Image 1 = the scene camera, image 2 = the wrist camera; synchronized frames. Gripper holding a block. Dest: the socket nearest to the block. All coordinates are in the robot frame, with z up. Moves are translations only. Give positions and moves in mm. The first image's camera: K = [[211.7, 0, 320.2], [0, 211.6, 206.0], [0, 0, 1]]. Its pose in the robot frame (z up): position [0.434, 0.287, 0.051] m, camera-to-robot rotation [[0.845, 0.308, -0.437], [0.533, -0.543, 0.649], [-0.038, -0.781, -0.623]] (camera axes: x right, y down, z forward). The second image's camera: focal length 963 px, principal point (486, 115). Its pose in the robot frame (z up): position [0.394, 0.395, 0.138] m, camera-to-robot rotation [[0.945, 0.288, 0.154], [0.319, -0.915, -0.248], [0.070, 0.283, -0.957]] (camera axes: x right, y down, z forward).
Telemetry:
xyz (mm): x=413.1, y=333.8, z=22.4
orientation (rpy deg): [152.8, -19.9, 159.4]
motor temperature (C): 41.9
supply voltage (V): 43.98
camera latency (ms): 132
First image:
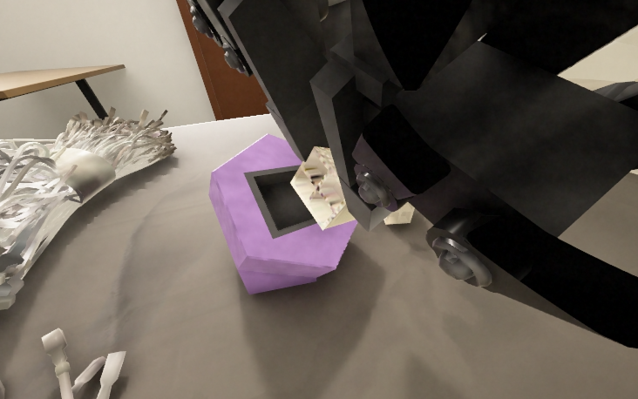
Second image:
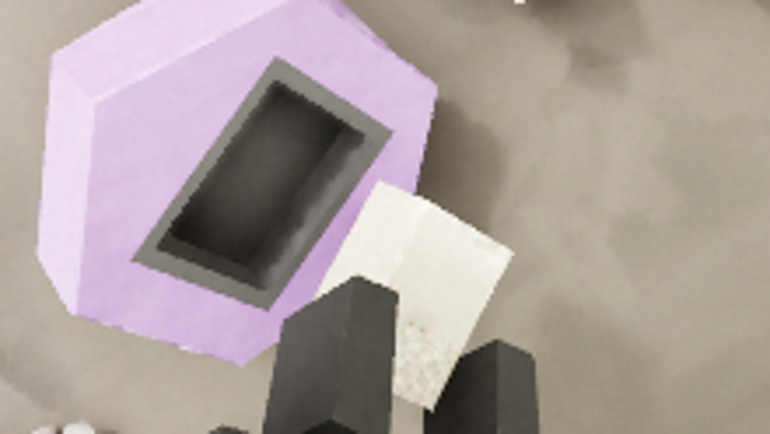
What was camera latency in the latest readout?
132 ms
